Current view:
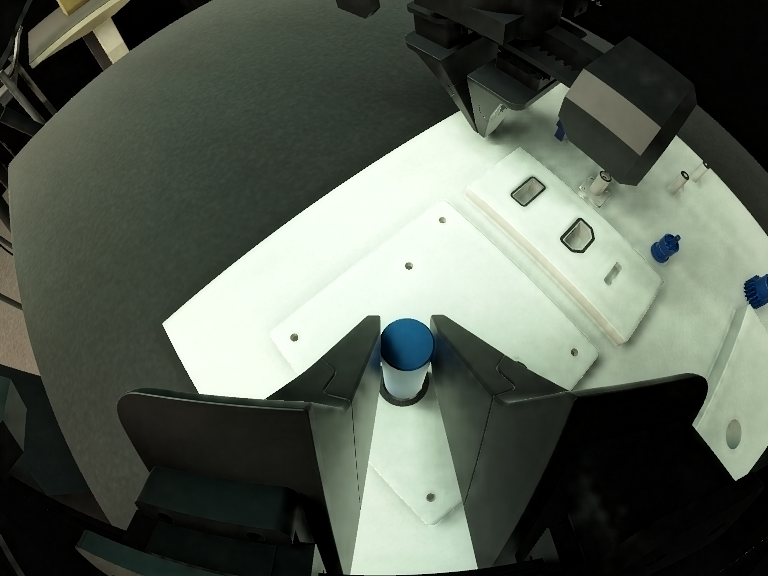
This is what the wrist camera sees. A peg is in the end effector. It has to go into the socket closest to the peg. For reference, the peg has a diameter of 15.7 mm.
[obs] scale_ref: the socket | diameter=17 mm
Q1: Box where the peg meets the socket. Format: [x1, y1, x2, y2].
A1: [350, 340, 450, 440]
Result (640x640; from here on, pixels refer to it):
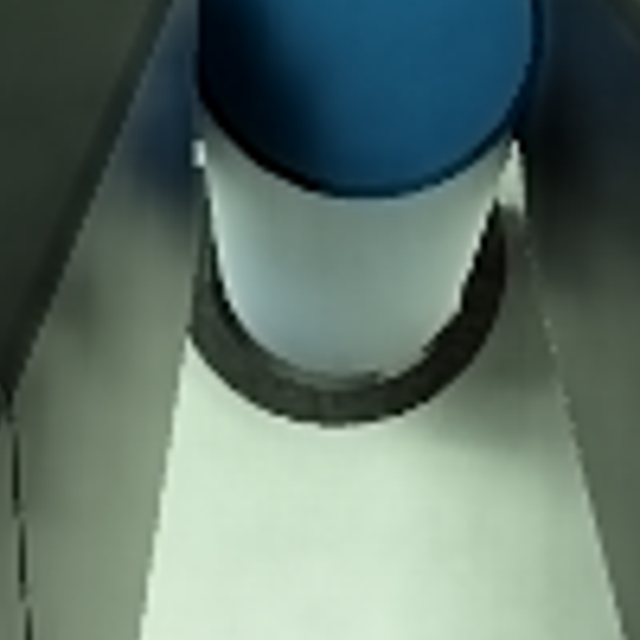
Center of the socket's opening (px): [338, 259]
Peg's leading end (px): [343, 255]
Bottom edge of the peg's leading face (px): [344, 376]
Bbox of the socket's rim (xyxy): [207, 132, 467, 388]
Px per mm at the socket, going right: 15.3
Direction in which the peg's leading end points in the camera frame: [0.03, 0.45, 0.89]
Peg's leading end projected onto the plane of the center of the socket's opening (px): [342, 261]
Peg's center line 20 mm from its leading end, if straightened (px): [350, 213]
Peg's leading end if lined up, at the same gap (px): [339, 253]
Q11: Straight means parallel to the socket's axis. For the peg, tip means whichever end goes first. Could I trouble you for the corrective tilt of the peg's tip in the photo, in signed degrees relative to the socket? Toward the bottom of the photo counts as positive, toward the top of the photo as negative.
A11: -5°
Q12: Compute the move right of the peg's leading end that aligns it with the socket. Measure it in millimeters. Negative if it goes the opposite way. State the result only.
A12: 0
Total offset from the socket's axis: 0 mm
